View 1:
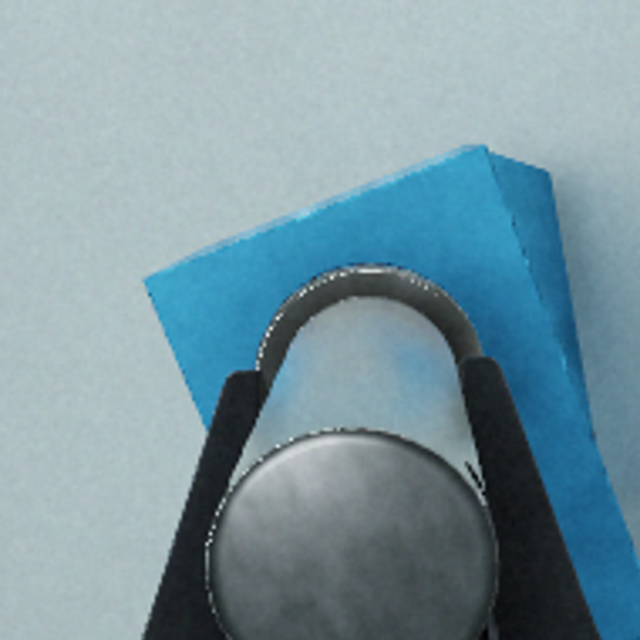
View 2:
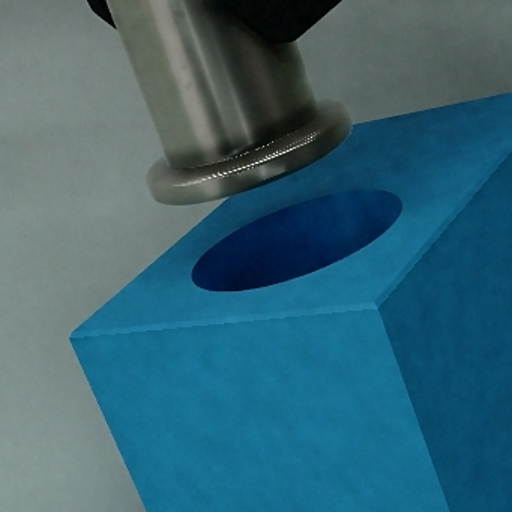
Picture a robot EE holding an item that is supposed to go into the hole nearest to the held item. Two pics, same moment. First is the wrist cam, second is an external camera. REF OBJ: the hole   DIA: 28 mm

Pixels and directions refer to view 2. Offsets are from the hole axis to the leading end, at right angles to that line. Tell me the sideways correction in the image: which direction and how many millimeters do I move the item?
Right, 2 mm

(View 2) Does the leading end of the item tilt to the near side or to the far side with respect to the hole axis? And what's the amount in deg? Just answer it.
Near side, 1 degree

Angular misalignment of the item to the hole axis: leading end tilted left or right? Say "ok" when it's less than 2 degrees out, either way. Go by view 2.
ok

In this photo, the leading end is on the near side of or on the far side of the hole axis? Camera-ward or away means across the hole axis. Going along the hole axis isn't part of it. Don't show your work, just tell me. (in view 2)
Near side
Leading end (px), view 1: [370, 377]
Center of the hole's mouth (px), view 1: [370, 376]
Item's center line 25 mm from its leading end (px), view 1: [365, 429]
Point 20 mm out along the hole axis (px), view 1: [365, 408]
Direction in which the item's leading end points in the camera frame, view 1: [0.01, -0.21, 0.98]
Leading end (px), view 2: [251, 163]
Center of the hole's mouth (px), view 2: [294, 238]
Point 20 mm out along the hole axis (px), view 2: [240, 91]
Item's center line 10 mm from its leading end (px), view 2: [224, 86]
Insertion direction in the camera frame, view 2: [0.37, 0.87, 0.33]
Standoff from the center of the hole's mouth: 11 mm
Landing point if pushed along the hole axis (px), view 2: [282, 245]
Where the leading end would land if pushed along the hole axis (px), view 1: [372, 361]

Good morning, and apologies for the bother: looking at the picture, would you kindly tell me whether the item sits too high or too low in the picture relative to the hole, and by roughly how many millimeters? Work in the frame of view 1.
Too high, by 2 mm

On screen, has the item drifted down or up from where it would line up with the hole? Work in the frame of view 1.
Up

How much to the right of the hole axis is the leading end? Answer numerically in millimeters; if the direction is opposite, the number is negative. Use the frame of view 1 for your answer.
0
